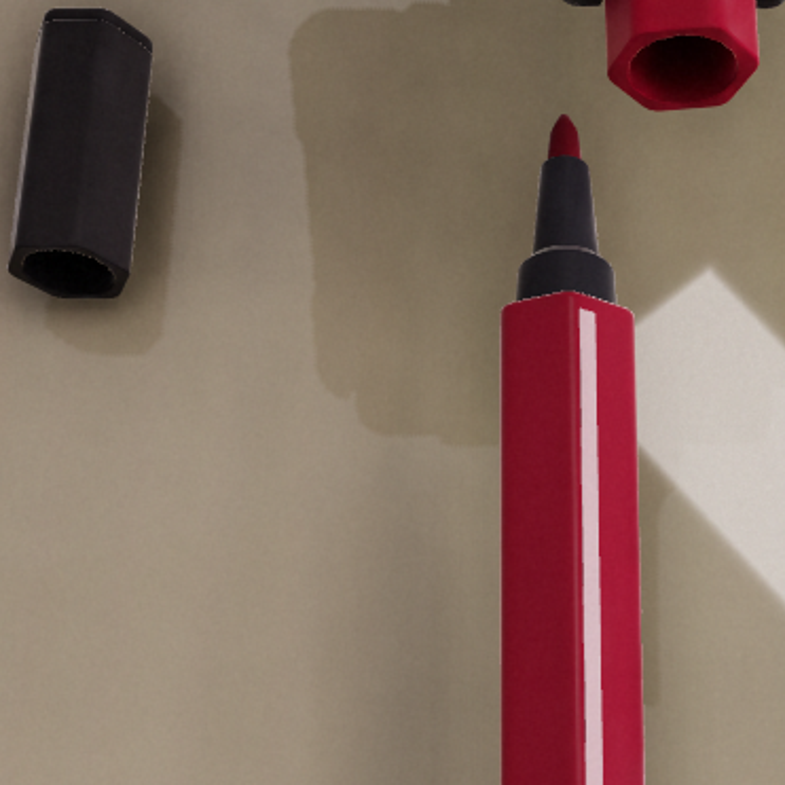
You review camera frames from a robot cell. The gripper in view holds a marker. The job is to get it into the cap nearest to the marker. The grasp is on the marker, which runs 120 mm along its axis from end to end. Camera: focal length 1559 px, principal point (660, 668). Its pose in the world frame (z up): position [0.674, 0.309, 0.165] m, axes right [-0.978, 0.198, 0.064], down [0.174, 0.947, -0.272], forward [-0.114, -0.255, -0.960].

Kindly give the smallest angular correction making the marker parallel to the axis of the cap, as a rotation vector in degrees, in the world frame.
[1, 0, 1]

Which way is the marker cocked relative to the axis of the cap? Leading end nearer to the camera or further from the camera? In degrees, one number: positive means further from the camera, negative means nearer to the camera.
-1

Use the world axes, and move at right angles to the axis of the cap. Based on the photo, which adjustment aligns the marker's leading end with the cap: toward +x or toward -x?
-x

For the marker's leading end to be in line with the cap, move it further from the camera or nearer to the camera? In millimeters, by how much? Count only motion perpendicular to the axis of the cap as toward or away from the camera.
Nearer, 2.9 mm

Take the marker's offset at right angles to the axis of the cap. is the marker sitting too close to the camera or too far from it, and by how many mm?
too far from the camera, 2.9 mm

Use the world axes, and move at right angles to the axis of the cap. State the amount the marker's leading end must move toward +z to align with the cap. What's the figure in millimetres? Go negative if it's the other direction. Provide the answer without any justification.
3.5

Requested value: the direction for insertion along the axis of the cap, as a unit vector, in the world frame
[-0.16, -0.99, 0.03]

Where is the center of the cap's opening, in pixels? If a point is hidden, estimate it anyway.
(683, 71)

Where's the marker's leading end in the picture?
(564, 114)

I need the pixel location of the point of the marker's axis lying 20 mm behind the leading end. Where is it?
(566, 353)

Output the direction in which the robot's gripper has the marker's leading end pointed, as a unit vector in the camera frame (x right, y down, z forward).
[-0.02, -0.97, 0.23]

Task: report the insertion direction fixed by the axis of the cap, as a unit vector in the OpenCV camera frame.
[-0.04, -0.97, 0.24]

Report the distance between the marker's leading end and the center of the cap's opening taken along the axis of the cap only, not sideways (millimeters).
1.4 mm

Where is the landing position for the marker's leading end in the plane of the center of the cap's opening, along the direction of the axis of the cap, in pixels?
(563, 98)

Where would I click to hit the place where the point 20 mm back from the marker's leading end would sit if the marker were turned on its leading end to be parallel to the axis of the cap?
(570, 351)

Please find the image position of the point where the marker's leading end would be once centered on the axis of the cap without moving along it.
(684, 88)

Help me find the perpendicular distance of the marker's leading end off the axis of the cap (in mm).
9.7 mm
